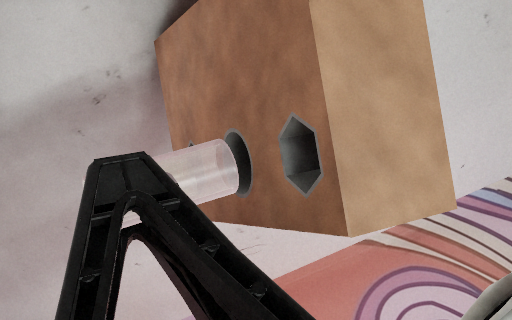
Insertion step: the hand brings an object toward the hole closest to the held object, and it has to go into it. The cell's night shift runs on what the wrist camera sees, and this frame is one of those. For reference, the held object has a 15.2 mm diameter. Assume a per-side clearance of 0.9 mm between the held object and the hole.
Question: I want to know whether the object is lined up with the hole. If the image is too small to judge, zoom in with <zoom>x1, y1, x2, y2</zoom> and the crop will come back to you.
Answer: <zoom>130, 90, 270, 230</zoom>
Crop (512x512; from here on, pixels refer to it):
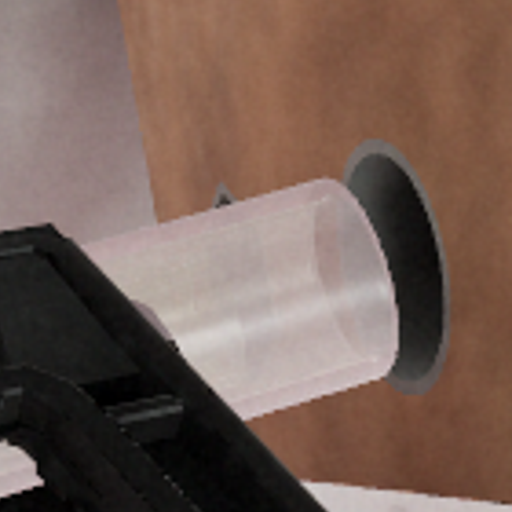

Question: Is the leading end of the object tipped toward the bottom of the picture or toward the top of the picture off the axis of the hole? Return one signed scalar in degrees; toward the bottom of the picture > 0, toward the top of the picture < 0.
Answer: -6

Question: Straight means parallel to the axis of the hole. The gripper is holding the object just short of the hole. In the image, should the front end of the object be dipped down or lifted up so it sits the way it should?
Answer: down

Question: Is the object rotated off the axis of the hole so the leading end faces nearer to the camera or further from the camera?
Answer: Nearer

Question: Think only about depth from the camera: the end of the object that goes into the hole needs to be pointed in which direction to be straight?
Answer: Away from the camera

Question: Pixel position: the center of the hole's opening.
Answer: (391, 267)

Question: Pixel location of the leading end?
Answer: (351, 278)

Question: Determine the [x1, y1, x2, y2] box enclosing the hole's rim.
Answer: [343, 153, 443, 381]

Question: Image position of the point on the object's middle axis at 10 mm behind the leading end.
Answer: (225, 315)

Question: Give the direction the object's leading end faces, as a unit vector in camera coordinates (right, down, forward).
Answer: [0.88, -0.26, 0.41]

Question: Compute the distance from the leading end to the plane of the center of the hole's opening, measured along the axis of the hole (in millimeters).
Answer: 3.1

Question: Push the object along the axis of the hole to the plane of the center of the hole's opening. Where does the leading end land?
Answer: (389, 271)
